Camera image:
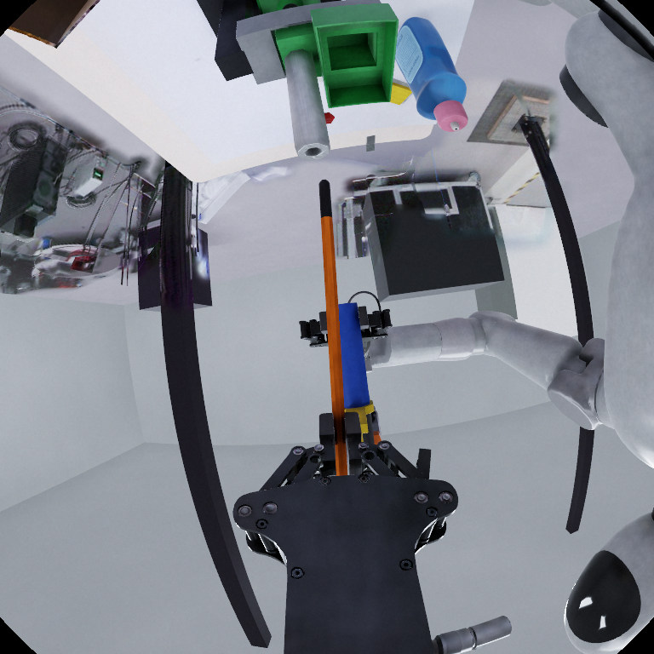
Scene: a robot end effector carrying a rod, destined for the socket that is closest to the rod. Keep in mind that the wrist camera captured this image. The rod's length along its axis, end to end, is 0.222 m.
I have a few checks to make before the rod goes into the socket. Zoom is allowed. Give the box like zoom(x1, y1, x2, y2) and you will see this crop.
zoom(270, 140, 370, 240)
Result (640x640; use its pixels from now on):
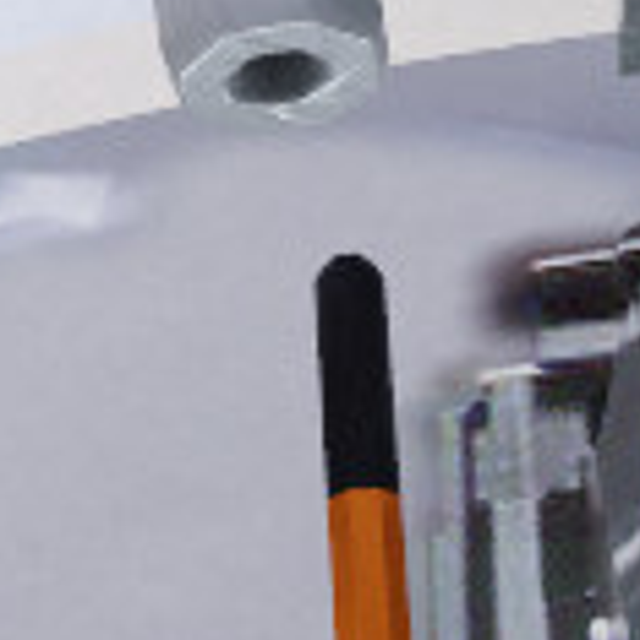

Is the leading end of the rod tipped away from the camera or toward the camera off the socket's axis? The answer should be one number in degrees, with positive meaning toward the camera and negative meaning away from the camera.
-3

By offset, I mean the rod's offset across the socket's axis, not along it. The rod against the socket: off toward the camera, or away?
toward the camera

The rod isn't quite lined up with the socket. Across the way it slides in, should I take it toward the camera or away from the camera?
away

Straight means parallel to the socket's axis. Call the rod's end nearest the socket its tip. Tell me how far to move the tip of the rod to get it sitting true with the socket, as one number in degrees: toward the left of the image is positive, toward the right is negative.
4°
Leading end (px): (347, 261)
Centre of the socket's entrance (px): (281, 81)
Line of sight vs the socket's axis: 56°
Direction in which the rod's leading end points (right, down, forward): [-0.06, -1.00, 0.07]
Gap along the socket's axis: 0.028 m
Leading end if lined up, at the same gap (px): (313, 293)
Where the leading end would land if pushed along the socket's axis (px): (313, 46)
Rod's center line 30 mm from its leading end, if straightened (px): (389, 529)
